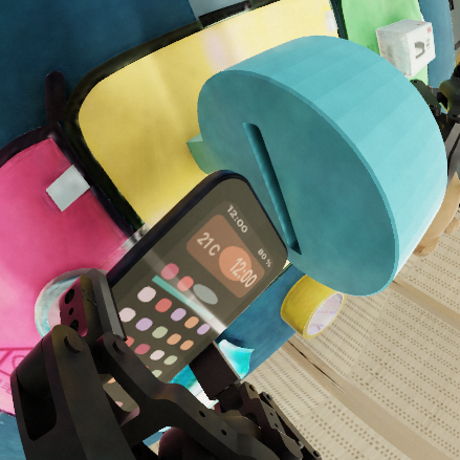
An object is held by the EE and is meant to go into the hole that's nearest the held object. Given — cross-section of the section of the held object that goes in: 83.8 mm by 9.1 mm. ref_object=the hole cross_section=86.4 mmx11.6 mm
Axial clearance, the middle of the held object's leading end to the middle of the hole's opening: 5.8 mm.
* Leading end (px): (266, 216)
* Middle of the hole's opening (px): (277, 199)
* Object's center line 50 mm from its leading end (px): (200, 283)
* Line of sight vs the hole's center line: 67 deg
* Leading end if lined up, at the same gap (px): (269, 206)
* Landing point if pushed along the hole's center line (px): (274, 209)

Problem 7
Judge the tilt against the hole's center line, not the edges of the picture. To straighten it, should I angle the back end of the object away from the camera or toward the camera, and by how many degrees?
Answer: Toward the camera, 4 degrees

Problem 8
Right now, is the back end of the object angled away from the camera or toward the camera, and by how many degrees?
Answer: Away from the camera, 4 degrees

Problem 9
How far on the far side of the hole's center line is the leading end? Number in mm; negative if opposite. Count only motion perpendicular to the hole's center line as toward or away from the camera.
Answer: 11.8

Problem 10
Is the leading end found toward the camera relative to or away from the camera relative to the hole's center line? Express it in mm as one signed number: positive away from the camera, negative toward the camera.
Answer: 11.8

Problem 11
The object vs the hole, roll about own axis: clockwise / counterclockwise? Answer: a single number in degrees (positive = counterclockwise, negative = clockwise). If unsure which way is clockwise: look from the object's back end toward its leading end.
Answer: -1

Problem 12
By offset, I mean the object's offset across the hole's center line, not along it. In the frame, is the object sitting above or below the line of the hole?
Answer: Below

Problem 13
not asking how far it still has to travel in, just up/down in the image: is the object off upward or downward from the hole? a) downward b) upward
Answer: a

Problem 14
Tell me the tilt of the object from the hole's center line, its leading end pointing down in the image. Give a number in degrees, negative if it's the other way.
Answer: -6

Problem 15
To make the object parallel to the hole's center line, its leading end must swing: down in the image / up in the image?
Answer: Down
